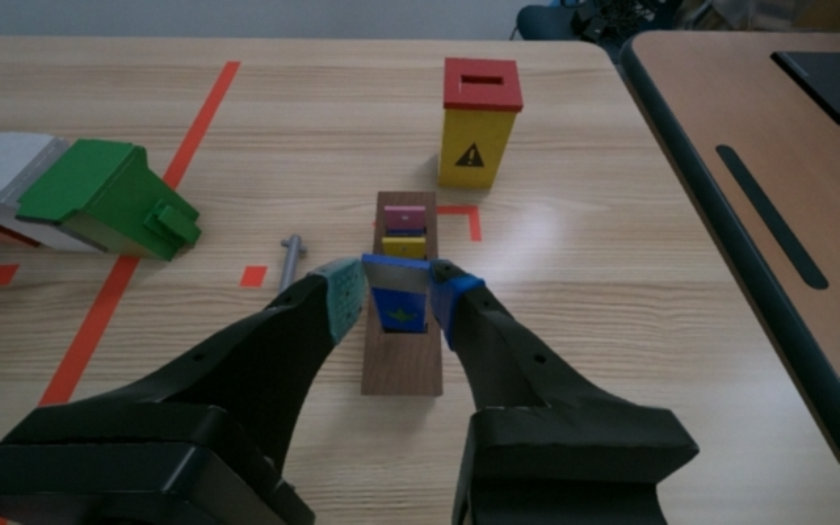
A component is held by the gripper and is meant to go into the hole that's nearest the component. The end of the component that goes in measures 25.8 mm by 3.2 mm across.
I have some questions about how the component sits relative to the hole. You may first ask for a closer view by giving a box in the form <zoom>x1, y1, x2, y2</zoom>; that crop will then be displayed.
<zoom>340, 230, 480, 370</zoom>
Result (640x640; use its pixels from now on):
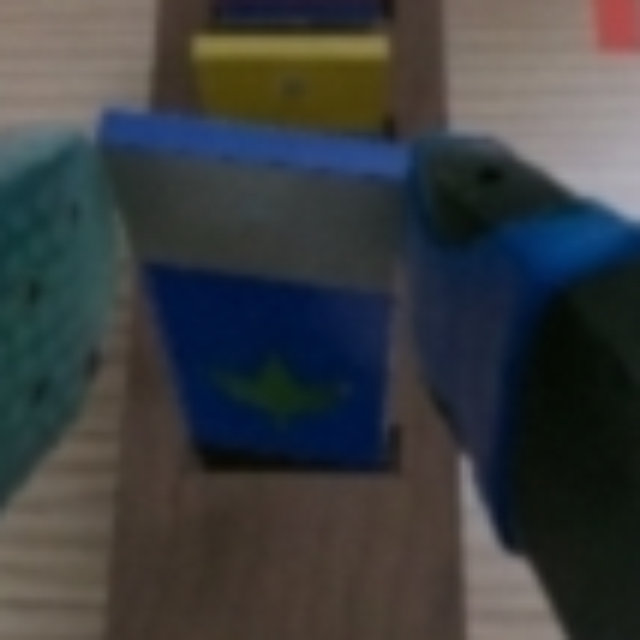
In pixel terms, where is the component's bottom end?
(287, 444)
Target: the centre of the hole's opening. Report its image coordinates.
(289, 451)
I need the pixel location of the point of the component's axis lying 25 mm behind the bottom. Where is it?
(279, 373)
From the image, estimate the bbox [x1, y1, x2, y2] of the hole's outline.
[181, 427, 397, 475]
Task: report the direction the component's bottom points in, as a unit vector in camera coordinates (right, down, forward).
[-0.01, 0.52, 0.85]
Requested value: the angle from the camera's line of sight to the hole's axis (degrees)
14
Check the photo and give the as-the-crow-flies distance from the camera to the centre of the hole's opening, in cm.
17.7 cm
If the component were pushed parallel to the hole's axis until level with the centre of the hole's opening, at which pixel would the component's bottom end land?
(288, 449)
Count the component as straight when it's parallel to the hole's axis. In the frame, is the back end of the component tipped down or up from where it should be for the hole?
up
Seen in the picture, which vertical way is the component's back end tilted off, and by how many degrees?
Up, 5°
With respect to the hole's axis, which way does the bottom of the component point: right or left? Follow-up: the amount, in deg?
0°
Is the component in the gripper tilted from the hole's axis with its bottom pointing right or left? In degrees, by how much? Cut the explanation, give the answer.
0°
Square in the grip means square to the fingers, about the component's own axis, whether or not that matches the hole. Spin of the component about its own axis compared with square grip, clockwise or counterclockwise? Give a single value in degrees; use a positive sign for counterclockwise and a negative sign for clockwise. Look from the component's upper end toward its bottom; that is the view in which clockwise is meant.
-8
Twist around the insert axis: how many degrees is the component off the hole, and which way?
8°, clockwise
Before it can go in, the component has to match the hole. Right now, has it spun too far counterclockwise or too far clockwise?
clockwise
